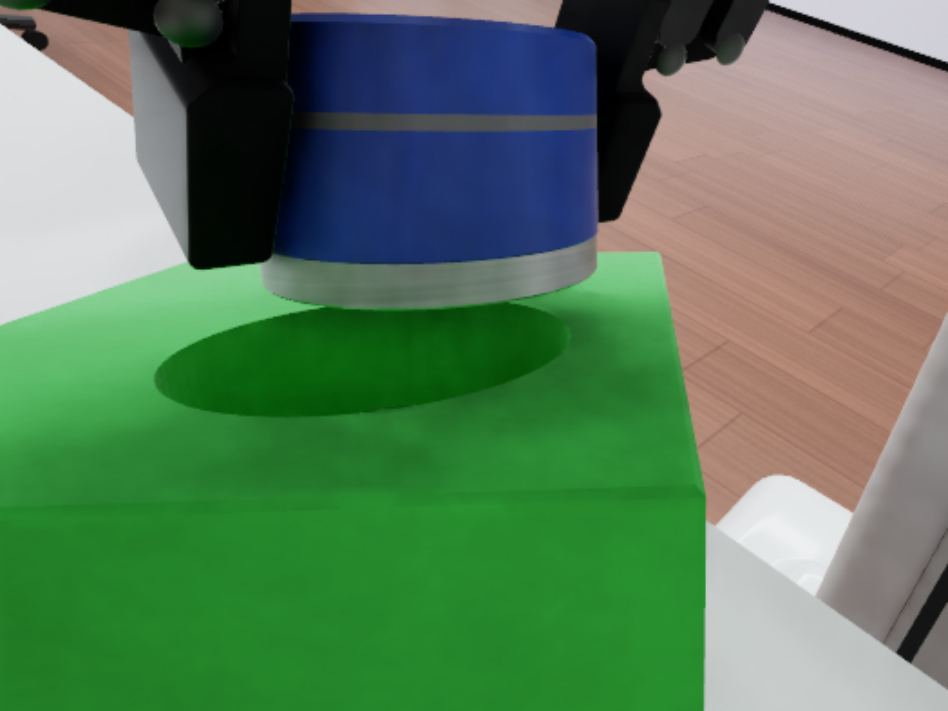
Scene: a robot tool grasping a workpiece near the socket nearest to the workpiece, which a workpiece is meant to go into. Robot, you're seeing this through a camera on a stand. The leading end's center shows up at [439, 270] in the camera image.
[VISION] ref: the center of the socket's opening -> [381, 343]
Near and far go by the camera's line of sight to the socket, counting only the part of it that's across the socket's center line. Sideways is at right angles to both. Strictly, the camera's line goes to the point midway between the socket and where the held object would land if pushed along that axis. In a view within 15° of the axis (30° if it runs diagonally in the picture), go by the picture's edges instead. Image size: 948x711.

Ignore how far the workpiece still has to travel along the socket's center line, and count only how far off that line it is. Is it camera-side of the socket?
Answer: No.
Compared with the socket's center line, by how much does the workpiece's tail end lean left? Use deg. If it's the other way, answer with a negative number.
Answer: -1
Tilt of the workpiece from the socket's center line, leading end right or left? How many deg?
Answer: 1° left
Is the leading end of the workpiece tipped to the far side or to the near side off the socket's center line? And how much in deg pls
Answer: 1° to the far side
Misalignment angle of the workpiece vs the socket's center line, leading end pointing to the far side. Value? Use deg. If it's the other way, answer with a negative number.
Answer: 1
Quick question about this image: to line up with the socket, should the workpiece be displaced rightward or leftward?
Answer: It should be displaced leftward.
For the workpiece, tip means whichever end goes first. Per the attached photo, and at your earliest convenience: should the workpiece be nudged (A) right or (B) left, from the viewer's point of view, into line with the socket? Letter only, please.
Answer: B
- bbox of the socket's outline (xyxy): [154, 298, 570, 416]
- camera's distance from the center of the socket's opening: 9.5 cm
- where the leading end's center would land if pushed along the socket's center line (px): [444, 330]
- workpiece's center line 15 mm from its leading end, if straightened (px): [429, 142]
